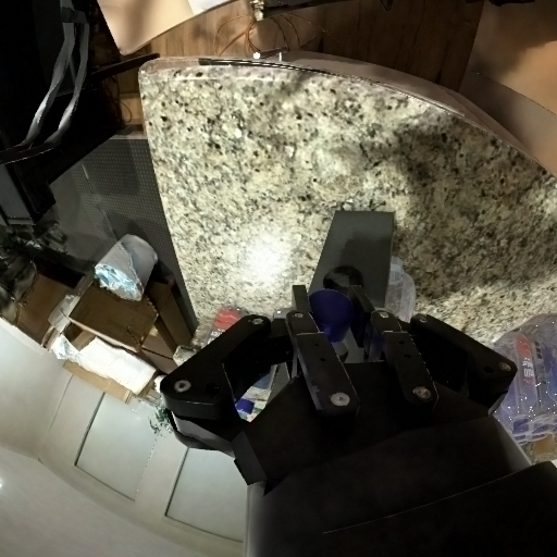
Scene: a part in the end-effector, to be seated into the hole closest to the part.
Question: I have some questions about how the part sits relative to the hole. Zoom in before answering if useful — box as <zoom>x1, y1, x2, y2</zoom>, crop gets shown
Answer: <zoom>270, 290, 400, 420</zoom>
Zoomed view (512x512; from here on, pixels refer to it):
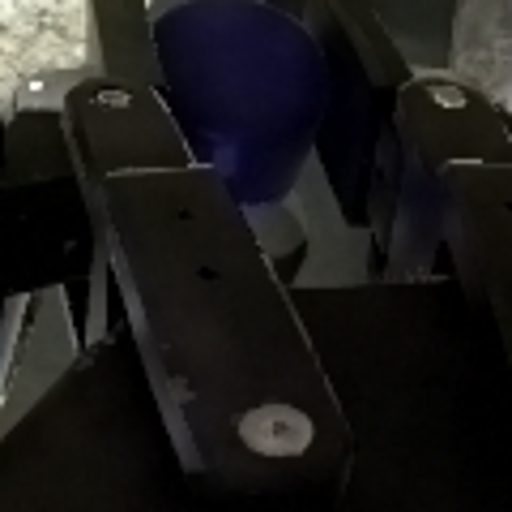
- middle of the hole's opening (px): [212, 238]
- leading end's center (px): [214, 143]
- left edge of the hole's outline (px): [120, 264]
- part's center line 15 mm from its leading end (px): [231, 81]
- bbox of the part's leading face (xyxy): [122, 72, 303, 221]
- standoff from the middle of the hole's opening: 31 mm
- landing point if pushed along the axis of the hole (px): [237, 232]
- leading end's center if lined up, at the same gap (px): [186, 150]

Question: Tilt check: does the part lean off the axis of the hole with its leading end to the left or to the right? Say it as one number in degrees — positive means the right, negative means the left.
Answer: -18

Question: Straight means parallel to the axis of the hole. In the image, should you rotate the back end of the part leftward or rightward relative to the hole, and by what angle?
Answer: Leftward, 18°

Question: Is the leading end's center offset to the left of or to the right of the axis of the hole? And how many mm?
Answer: 5 mm right

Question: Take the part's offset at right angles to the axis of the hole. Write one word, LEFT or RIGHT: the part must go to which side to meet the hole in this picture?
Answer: LEFT
